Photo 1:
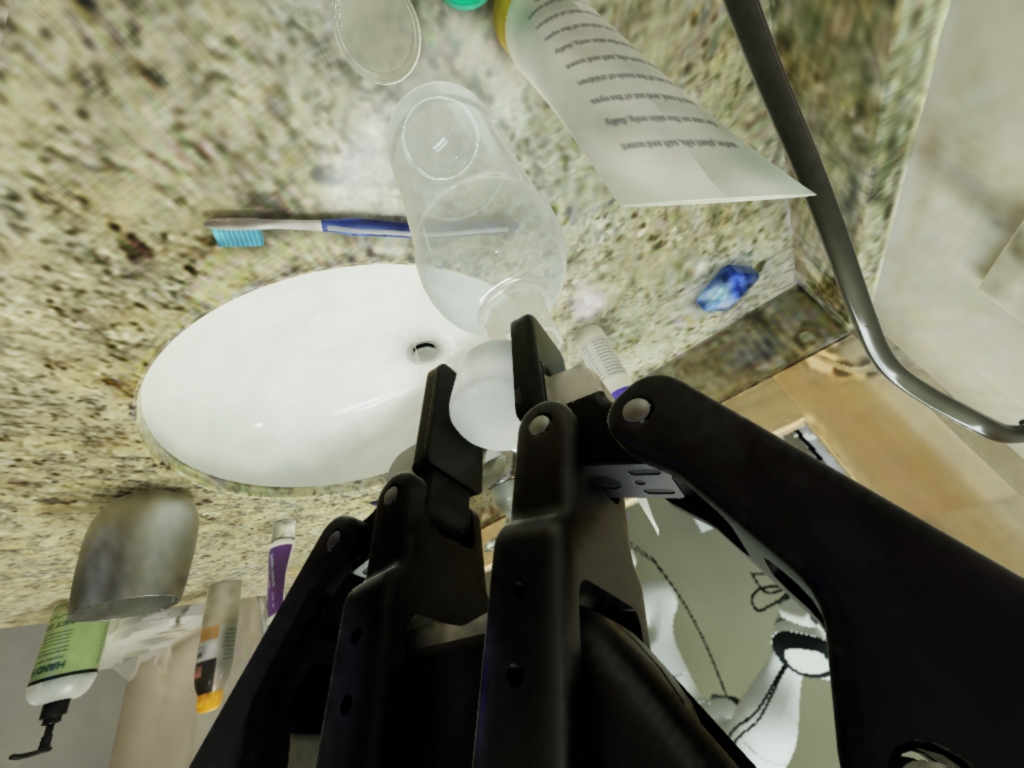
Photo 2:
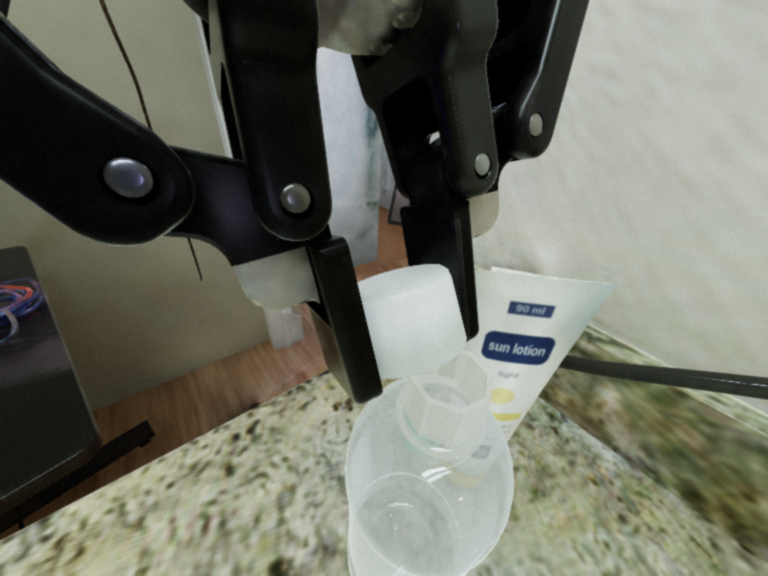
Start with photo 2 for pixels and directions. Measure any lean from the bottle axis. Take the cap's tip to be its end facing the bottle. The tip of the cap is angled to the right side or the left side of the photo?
It is angled to the right side.
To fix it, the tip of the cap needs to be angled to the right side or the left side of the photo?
It needs to be angled to the left side.
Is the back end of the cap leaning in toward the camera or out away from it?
away
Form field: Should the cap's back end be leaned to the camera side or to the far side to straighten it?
The back end should be leaned 16° to the camera side.
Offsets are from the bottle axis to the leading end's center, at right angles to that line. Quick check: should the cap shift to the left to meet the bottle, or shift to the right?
It should shift to the right.
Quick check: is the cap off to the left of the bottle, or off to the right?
It's off to the left.
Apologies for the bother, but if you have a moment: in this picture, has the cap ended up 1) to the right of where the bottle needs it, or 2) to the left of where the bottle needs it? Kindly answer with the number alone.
2
